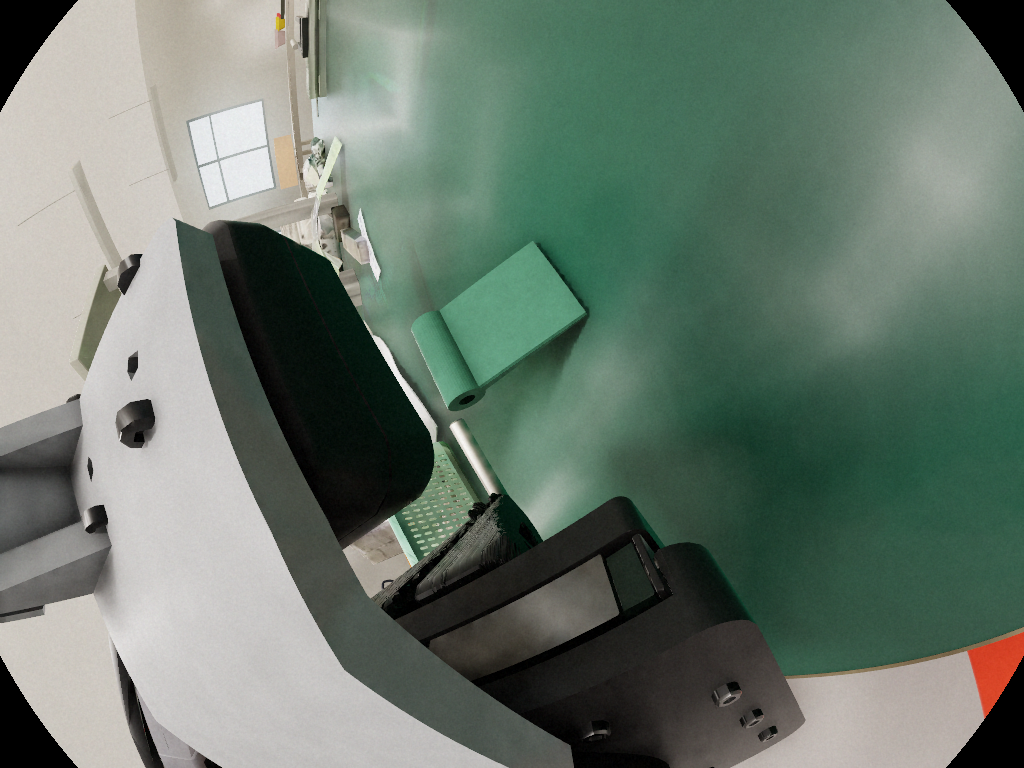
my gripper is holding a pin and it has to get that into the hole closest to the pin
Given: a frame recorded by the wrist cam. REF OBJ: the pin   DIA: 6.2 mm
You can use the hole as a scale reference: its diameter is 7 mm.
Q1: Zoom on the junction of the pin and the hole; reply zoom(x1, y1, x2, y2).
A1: zoom(400, 380, 510, 490)
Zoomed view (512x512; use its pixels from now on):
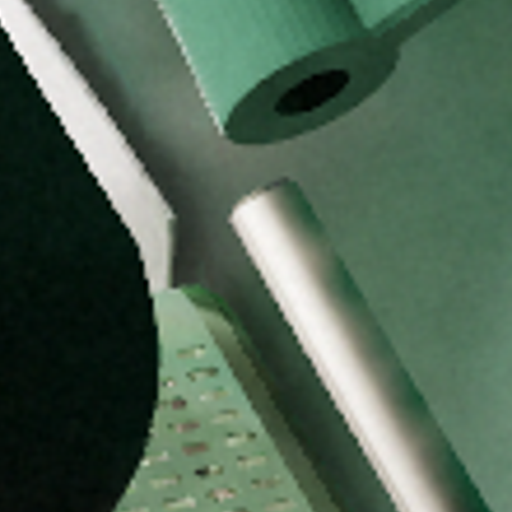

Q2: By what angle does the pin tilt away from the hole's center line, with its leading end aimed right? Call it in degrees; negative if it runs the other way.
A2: -3

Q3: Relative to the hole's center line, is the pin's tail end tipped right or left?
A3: Right

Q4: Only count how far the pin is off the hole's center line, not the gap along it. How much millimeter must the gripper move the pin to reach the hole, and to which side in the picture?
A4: 7.6 mm to the right

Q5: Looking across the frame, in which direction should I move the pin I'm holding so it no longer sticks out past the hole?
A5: To the right.

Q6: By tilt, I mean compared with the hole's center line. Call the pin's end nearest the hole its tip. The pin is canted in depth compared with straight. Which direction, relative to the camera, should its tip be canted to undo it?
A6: Away from the camera

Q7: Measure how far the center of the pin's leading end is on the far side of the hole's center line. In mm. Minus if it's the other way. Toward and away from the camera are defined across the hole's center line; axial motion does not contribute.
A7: -1.1

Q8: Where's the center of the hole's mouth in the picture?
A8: (312, 93)

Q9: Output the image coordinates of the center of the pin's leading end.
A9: (259, 194)

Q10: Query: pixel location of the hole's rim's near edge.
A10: (306, 78)

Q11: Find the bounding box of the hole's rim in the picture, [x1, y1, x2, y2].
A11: [274, 69, 349, 115]

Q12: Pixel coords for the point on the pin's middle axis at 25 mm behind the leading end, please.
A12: (416, 462)

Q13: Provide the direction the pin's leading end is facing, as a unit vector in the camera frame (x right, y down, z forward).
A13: [-0.51, -0.84, 0.16]

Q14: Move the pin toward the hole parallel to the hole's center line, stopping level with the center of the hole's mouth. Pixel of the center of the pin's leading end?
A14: (228, 129)

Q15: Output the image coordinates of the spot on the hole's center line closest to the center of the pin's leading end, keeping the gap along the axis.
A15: (344, 156)

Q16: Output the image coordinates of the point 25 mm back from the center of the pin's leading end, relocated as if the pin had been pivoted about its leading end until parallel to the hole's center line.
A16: (396, 467)
